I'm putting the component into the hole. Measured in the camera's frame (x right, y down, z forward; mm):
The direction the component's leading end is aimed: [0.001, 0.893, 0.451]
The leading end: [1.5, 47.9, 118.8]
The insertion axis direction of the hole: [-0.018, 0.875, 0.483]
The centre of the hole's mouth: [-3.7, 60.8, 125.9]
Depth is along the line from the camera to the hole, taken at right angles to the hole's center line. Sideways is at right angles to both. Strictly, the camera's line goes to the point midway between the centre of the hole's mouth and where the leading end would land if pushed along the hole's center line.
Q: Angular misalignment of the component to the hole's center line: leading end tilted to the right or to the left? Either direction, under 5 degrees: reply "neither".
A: neither

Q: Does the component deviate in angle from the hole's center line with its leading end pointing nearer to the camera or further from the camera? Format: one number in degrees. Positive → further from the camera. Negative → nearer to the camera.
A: -2

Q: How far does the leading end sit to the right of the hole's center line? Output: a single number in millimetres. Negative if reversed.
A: 5.0
